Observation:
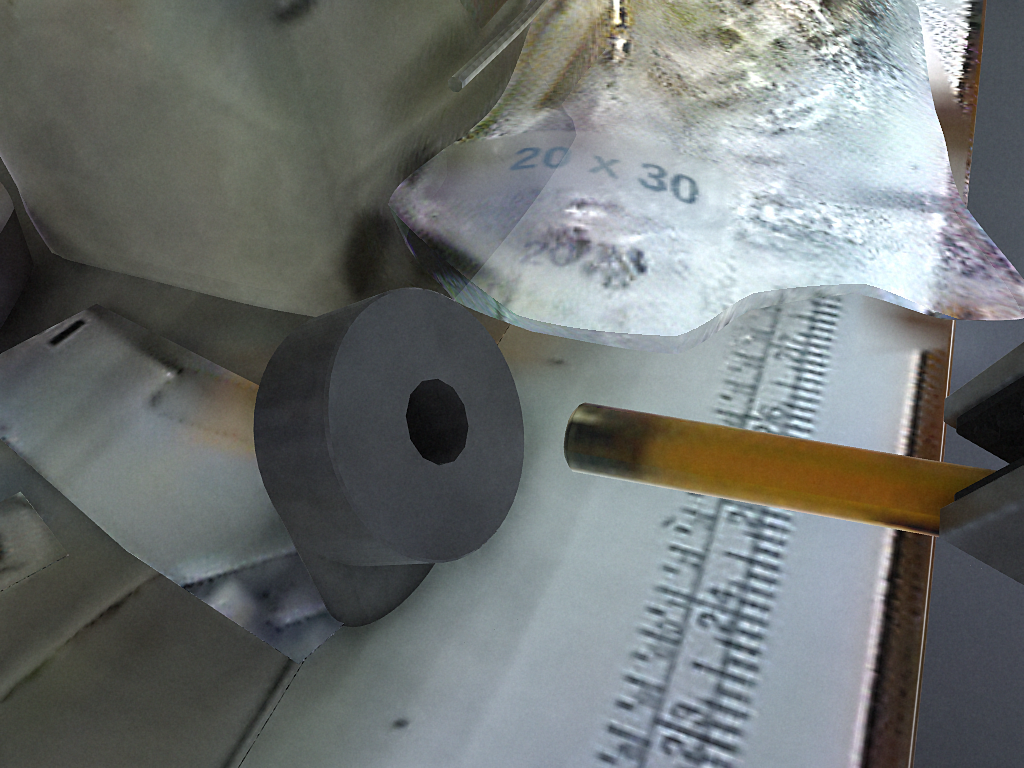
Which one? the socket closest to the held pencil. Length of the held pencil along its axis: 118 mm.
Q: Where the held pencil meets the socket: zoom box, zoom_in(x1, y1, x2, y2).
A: zoom_in(360, 220, 870, 730)
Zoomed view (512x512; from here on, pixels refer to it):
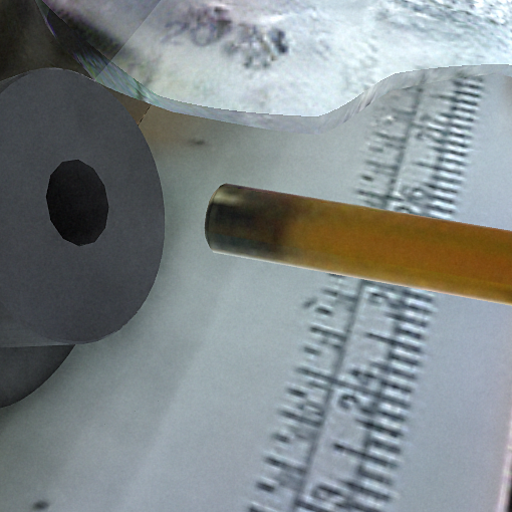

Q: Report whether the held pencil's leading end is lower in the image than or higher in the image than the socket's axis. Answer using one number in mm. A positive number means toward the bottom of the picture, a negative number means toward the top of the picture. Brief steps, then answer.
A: Leading end at [213, 216], socket at [78, 202]
Gap along the axis ≈ 23.8 mm
Pushed straight in, it lands at [108, 233]
Its miss has a component of 35.6 px toward the bottom of the picture
Scale that way ≈ 5.51 px/mm
Offset = 35.6 / 5.51 = 6.5 mm
Answer: 6.5

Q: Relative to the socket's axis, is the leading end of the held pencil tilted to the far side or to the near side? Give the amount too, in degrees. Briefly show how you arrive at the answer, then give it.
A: If it were straight, the held pencil would be seen about 55° from end-on
It's seen about 73° from end-on
Its tail end leans 73 - 55 = 18° to the far side, so its leading end points to the near side
Answer: near side, 18°

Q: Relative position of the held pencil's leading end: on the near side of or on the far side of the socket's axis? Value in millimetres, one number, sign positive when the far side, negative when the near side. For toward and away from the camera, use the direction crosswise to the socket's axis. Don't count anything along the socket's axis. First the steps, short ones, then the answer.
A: Leading end at [213, 216], socket at [78, 202]
Gap along the axis ≈ 23.8 mm
Pushed straight in, it lands at [108, 233]
Its miss has a component of 24.0 px to the far side
Scale that way ≈ 3.78 px/mm
Offset = 24.0 / 3.78 = 6.3 mm
Answer: 6.3

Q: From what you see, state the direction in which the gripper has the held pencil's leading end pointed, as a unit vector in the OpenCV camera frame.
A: [-0.92, -0.14, 0.36]
